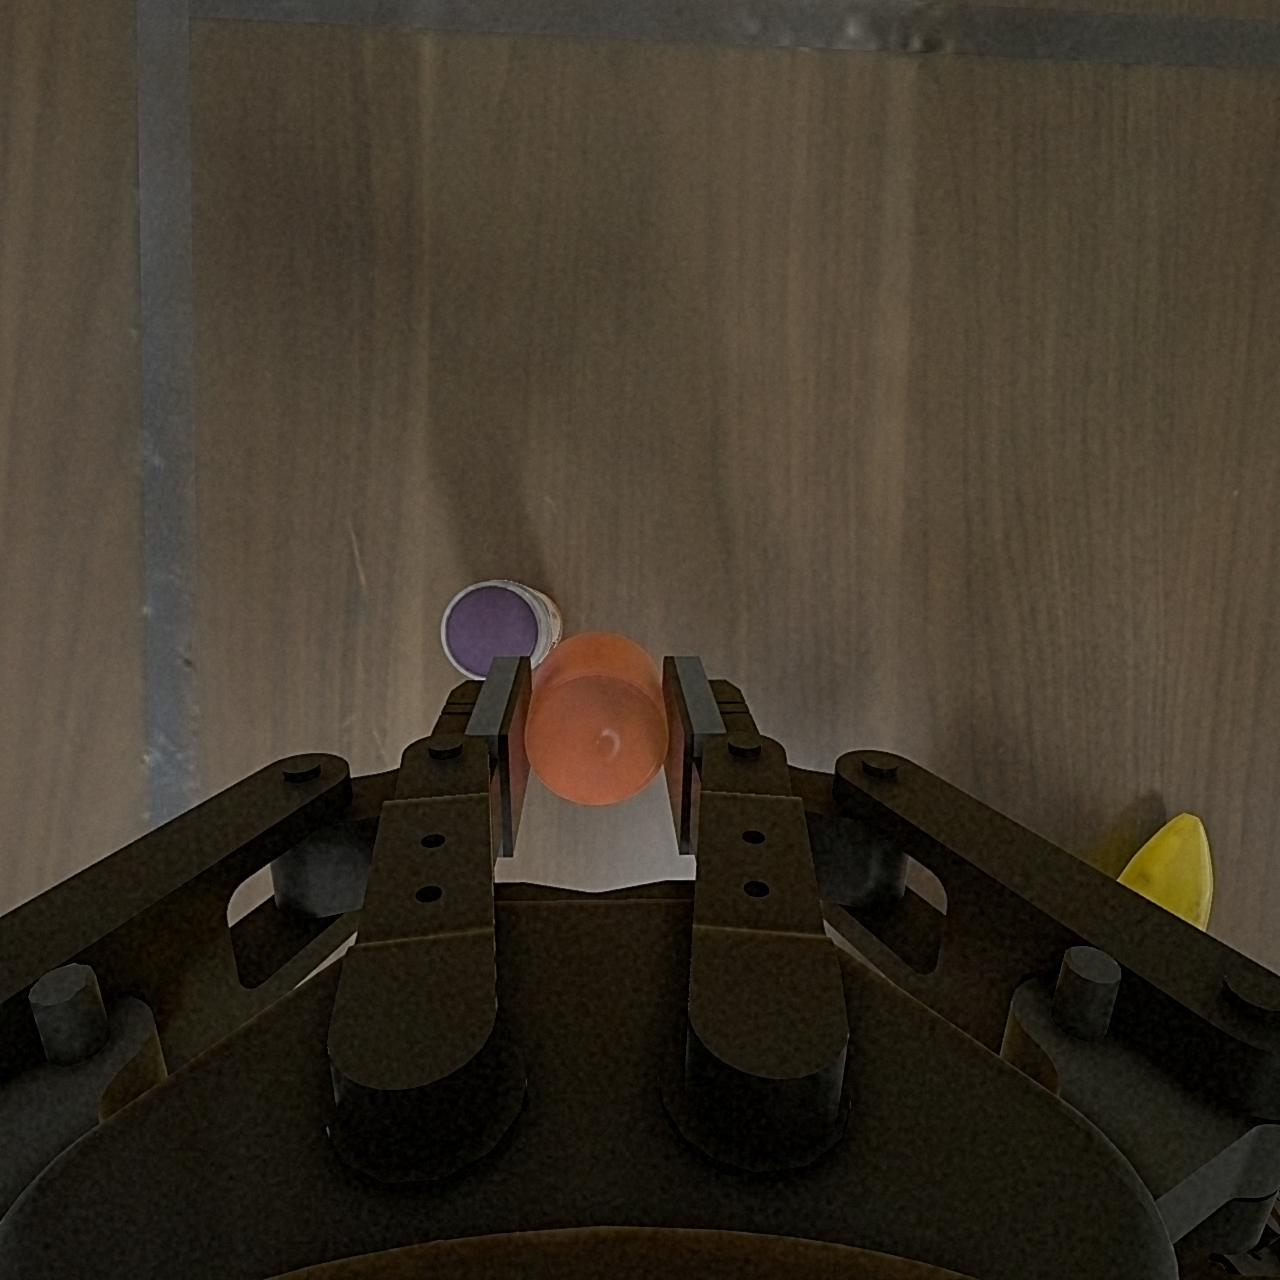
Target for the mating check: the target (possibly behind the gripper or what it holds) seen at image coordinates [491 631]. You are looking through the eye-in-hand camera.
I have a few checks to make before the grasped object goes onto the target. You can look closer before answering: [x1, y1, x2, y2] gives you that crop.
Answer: [330, 470, 800, 940]
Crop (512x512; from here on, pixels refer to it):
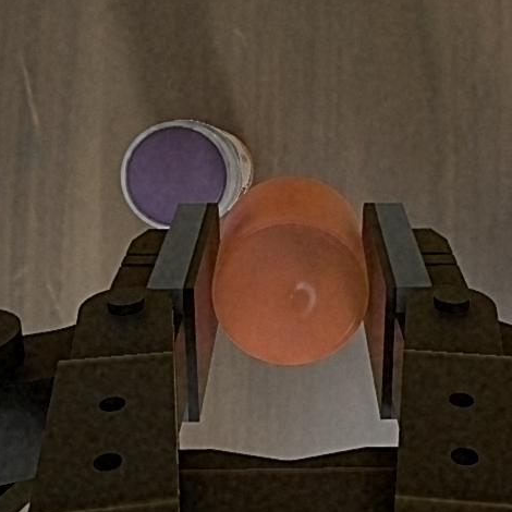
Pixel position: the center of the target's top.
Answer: (175, 176)
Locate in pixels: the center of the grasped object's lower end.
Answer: (291, 243)
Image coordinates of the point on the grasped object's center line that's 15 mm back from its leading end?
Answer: (291, 273)
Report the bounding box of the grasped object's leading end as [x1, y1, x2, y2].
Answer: [221, 176, 362, 308]
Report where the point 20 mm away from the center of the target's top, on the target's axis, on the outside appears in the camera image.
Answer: (162, 178)
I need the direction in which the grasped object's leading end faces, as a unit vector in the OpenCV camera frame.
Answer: [-0.04, -0.29, 0.96]
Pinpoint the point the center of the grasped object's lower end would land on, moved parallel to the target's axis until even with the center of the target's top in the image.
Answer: (291, 230)
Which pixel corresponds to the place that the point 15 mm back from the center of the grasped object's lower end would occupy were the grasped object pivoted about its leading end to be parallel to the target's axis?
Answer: (291, 252)
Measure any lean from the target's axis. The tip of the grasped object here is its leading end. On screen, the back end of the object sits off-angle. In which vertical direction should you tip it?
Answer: Up
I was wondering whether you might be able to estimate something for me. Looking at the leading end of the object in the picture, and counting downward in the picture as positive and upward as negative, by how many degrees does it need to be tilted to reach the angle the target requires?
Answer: +14.9°
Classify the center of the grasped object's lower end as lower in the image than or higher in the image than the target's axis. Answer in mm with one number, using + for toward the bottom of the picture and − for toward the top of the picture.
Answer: +12
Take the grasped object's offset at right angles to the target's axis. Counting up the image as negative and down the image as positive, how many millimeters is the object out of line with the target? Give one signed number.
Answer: +12 mm
